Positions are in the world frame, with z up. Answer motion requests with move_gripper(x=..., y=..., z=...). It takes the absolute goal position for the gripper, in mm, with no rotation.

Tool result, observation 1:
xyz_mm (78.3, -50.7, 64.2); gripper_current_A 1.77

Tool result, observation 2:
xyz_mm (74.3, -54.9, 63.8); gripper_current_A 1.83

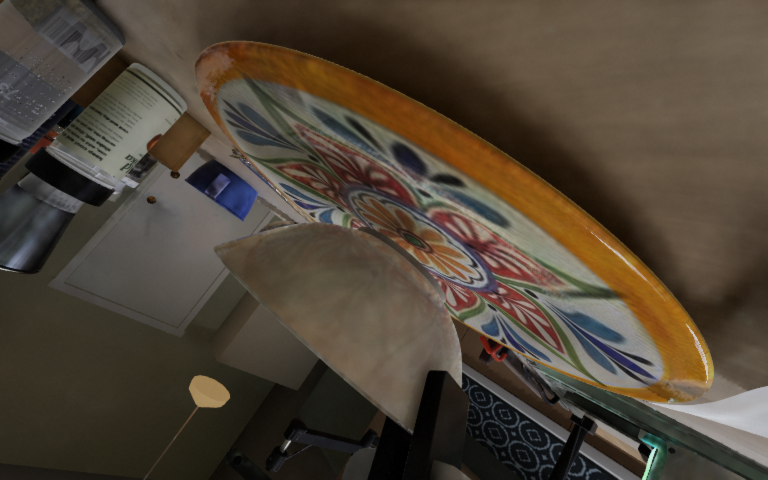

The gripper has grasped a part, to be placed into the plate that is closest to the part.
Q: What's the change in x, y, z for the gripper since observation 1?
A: (-4.0, -4.2, -0.4)
